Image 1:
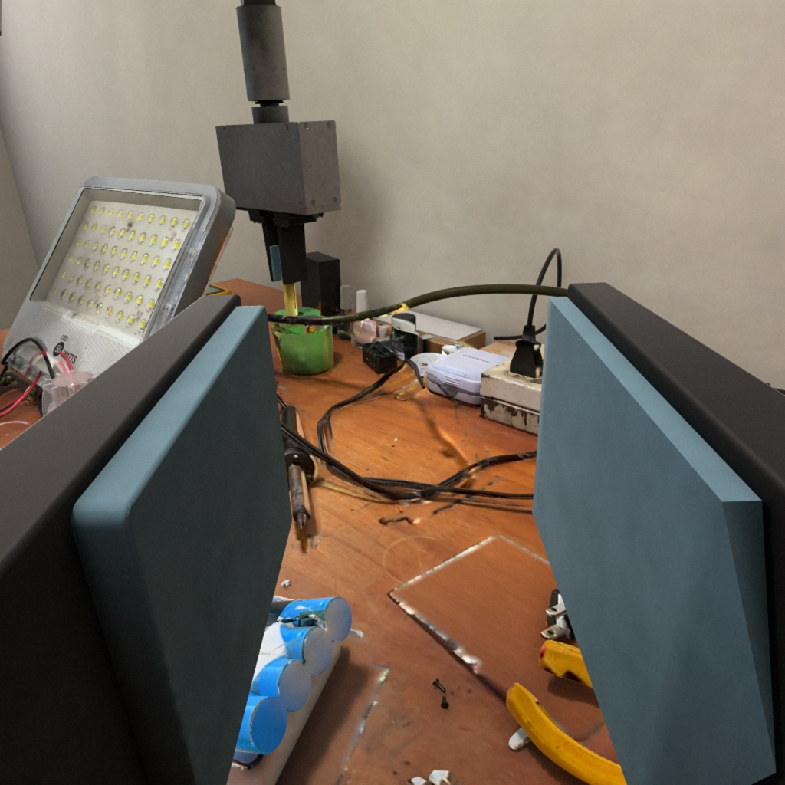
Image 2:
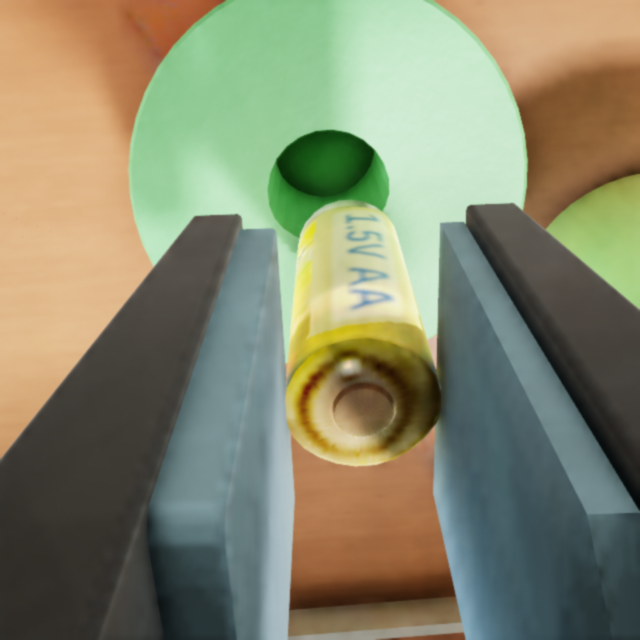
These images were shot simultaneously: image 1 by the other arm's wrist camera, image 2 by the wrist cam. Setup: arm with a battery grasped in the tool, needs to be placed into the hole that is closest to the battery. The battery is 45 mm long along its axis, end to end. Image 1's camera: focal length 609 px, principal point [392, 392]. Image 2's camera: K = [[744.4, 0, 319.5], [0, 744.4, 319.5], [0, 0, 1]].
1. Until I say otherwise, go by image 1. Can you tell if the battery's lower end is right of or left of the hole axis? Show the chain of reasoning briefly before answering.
Leading end at [292, 314], hole at [296, 314]
Gap along the axis ≈ 1.3 mm
Pushed straight in, it lands at [292, 315]
Its miss has a component of 4.4 px left
Scale that way ≈ 0.88 px/mm
Offset = 4.4 / 0.88 = 5.0 mm
Answer: Left
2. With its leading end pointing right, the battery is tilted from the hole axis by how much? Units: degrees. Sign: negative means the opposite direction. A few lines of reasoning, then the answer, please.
Leading end at [292, 314]
30 mm back along its center line: [289, 289]
If it were straight, that would be at [289, 289]
The difference has a component of 0.5 px left
At about 0.9 px/mm, that's 0.5 / 0.9 = 0.6 mm
Its tail end leans asin(0.6 / 30) = 1° that way, so its leading end points right
Answer: 1
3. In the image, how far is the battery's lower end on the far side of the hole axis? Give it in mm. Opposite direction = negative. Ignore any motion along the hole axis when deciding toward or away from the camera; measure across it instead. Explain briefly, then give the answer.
Image 1: leading end at [292, 314], hole at [296, 314]
Image 2: leading end at [348, 246], hole at [328, 191]
Let g be the gap along the axis, d the offset away from image 1's camera, and s the offset to the right in image 1
s ≈ -5.1 mm
In image 1 it looks -0.6 mm out along the axis: 0.96 g + 0.29 d = -0.6
In image 2 it looks 2.0 mm across the axis (right is positive): -0.79 d + 0.61 s = 2.0
Solving: g = 1.3 mm, d = -6.5 mm
Answer: -6.5
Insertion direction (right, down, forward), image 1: [0.03, 0.91, 0.41]
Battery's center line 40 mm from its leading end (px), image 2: [362, 383]
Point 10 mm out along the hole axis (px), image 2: [330, 210]
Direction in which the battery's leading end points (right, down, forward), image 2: [0.00, -0.41, 0.91]
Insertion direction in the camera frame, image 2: [-0.01, -0.40, 0.92]
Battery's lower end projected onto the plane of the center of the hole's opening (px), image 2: [347, 243]
